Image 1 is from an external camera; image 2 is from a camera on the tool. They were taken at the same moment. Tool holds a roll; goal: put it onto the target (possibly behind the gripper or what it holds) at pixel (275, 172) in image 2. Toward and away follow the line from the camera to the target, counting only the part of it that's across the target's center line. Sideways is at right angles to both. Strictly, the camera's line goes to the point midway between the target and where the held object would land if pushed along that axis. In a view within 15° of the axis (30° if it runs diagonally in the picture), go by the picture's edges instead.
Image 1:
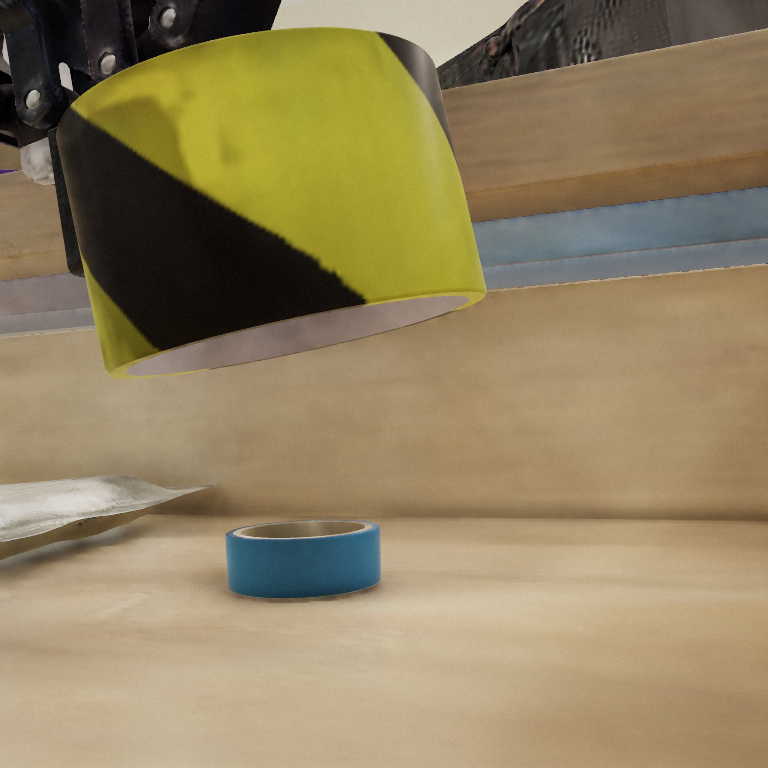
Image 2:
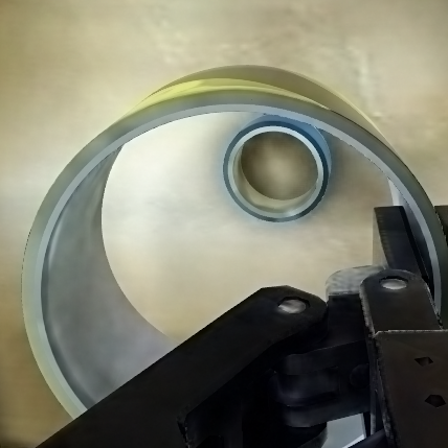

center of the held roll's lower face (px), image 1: (300, 338)
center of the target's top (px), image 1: (302, 529)
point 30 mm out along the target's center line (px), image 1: (298, 395)
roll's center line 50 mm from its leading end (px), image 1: (254, 124)
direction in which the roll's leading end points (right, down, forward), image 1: [0.22, 0.98, -0.02]
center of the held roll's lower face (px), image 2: (249, 227)
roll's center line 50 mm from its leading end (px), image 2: (240, 301)
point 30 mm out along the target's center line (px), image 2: (258, 205)
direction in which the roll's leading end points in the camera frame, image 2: [-0.04, -0.26, 0.96]
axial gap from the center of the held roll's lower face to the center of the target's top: 43.0 mm
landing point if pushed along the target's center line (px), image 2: (274, 177)
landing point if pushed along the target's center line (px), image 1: (307, 528)
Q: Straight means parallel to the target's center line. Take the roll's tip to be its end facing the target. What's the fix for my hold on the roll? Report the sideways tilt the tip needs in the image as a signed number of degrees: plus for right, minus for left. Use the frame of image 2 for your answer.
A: 5.8°
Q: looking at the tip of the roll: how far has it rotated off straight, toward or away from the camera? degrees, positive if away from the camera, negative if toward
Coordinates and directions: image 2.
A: +8.4°
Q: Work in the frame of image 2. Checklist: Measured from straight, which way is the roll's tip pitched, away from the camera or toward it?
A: The tip is pitched 8.4° away from the camera.
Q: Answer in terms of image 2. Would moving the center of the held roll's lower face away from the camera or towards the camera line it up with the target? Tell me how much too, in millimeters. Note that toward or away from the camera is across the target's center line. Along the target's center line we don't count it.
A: towards, 1.7 mm
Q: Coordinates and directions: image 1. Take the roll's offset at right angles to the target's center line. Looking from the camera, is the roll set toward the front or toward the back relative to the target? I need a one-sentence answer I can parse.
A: It is set toward the back.
